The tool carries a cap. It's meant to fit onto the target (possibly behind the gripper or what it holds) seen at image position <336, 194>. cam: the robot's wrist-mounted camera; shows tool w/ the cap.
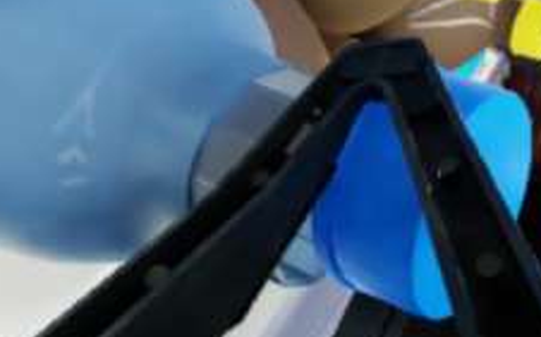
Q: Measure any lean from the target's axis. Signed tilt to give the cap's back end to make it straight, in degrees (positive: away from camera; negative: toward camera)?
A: +7°
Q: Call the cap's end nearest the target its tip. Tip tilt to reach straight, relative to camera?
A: 7° toward the camera.
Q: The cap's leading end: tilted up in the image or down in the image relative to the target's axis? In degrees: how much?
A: 2° down
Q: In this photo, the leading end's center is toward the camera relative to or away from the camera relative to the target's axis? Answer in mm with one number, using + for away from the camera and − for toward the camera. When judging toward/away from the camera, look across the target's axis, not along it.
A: 7
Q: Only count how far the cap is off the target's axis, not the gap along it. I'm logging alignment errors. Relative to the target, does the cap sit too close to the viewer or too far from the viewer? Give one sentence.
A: It sits too far from the viewer.
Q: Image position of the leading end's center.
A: (392, 176)
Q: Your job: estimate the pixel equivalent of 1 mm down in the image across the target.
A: 5.7
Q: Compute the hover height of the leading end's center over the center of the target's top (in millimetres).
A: 6
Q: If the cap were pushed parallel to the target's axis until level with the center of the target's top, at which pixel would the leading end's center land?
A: (367, 165)
